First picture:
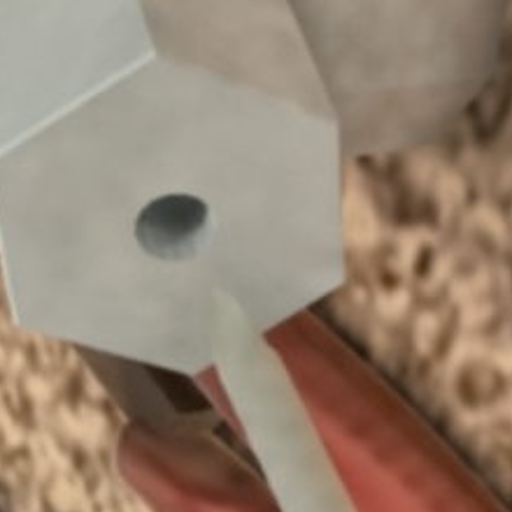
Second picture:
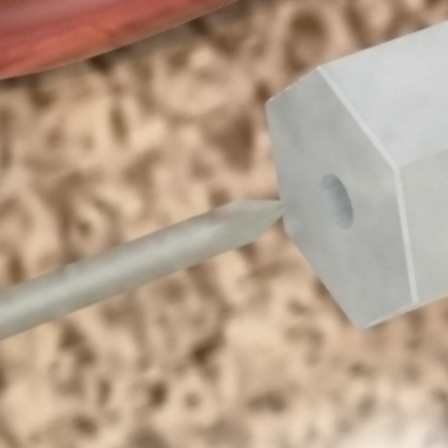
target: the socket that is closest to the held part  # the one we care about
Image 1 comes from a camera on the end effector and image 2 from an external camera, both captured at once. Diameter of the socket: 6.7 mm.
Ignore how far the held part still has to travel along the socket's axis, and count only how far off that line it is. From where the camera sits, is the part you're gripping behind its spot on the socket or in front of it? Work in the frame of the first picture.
Behind
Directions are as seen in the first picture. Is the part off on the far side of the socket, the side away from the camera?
Yes
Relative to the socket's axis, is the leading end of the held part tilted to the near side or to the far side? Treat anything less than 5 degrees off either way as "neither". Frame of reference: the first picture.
neither
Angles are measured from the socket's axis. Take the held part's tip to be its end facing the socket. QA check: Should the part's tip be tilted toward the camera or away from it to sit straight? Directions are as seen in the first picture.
The tip should be tilted 4° away from the camera.
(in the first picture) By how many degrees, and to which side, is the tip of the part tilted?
6° to the left
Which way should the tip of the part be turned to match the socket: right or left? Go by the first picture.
Right
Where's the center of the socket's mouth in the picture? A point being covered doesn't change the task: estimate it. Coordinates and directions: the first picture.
[176, 228]
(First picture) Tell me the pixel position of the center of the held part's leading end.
[212, 290]
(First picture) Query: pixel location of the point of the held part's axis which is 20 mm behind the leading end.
[291, 452]
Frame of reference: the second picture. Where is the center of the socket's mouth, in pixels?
[337, 201]
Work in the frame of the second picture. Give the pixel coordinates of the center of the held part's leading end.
[283, 205]
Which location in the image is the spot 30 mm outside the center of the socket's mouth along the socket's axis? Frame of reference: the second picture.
[98, 290]
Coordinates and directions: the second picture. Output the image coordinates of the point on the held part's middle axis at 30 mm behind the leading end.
[35, 303]
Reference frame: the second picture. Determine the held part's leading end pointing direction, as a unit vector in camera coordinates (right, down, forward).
[0.86, -0.35, 0.37]
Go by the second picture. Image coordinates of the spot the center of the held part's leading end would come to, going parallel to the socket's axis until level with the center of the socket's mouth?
[320, 192]
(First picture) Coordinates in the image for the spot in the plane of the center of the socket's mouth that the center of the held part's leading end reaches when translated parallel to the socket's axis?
[201, 256]
